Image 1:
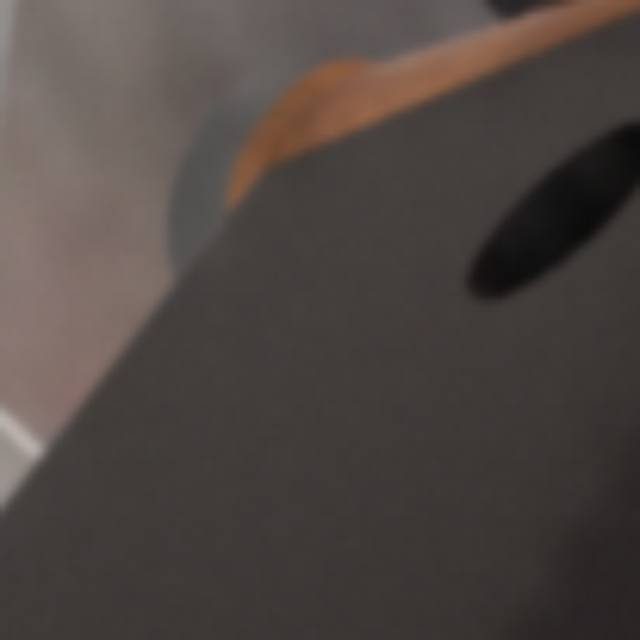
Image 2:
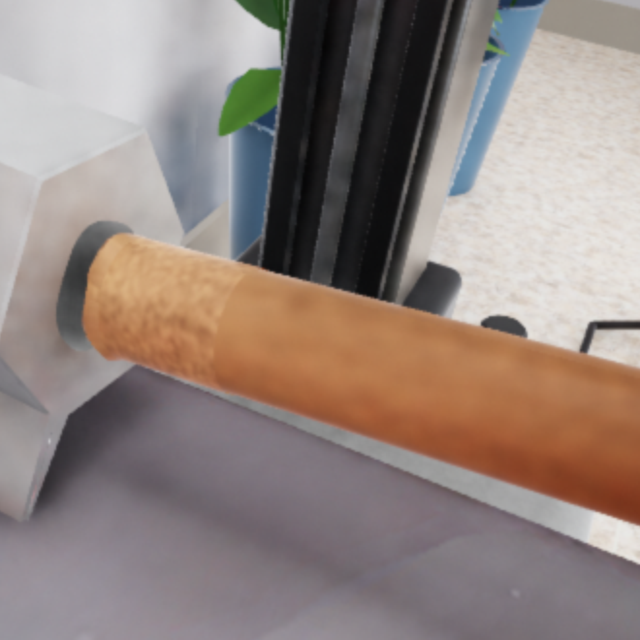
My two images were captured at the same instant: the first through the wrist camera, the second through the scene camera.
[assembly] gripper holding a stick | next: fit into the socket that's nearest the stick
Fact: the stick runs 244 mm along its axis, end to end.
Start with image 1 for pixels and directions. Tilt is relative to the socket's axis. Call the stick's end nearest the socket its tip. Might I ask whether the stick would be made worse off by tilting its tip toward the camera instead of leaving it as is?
No
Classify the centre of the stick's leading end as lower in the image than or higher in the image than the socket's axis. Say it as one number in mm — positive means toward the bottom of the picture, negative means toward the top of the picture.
0
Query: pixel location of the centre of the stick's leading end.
x=375, y=250
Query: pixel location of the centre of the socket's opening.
x=330, y=262
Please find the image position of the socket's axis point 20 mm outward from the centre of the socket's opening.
x=570, y=167
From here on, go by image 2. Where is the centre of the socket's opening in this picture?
x=100, y=284
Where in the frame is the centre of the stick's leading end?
x=117, y=294
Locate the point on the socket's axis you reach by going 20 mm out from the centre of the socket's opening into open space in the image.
x=210, y=333
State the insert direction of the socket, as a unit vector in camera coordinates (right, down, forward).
[-0.86, -0.43, 0.28]
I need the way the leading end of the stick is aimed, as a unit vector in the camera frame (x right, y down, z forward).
[-0.87, -0.34, 0.37]
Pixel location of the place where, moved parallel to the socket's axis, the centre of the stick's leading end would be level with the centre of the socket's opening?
x=98, y=286
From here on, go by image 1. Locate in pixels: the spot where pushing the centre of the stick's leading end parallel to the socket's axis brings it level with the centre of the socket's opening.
x=335, y=265
